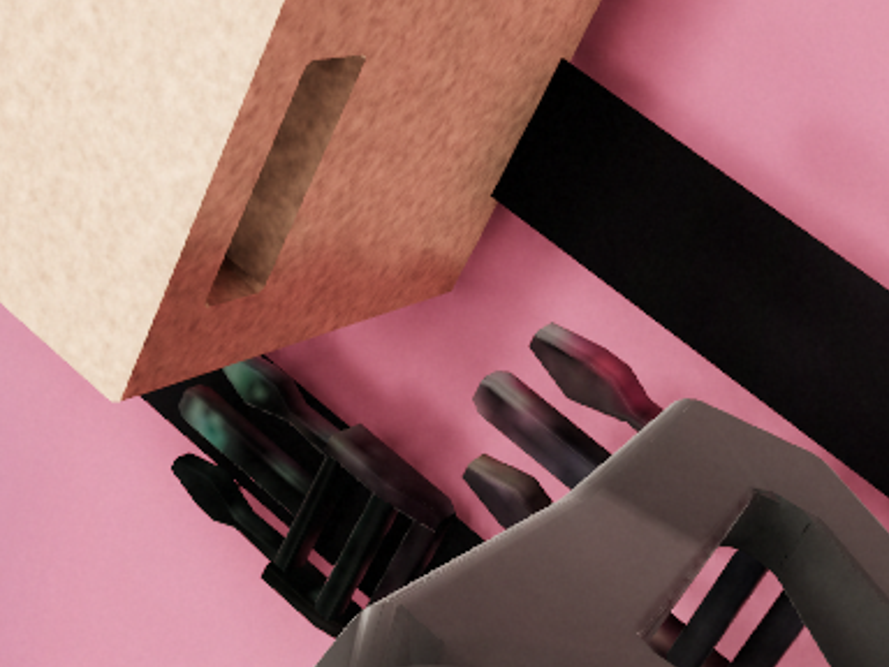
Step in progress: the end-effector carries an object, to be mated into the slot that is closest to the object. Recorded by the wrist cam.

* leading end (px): (484, 385)
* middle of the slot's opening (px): (283, 183)
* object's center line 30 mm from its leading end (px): (742, 595)
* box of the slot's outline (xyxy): [202, 54, 368, 308]
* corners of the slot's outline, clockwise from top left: (307, 60), (368, 54), (262, 291), (202, 308)
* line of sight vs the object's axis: 73°
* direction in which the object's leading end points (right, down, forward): [-0.75, -0.60, 0.28]
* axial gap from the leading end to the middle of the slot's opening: 18 mm
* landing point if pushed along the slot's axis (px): (343, 270)
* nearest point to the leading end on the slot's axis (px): (443, 311)
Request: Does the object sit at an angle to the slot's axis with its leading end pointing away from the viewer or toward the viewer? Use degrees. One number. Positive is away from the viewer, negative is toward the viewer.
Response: -1
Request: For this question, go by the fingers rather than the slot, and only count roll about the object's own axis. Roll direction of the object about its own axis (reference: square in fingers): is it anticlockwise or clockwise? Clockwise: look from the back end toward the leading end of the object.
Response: anticlockwise
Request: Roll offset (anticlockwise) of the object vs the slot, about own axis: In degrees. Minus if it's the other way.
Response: 7
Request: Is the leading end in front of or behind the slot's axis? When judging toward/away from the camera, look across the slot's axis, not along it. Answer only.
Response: behind
